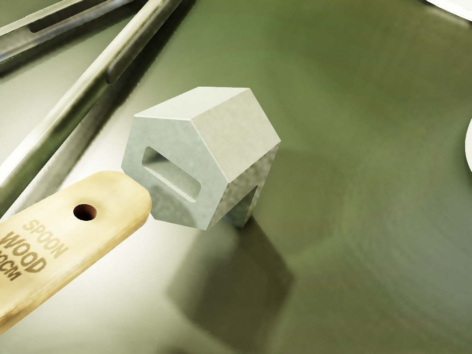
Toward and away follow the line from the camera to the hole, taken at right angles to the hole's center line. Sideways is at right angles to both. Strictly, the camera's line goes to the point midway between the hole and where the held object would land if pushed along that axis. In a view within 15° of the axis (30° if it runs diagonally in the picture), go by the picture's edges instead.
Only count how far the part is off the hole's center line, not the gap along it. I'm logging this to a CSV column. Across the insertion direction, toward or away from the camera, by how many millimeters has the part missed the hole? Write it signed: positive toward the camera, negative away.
-3
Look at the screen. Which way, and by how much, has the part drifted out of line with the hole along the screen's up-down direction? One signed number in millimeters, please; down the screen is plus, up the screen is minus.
-2 mm
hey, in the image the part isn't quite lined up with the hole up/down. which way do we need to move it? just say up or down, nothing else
down
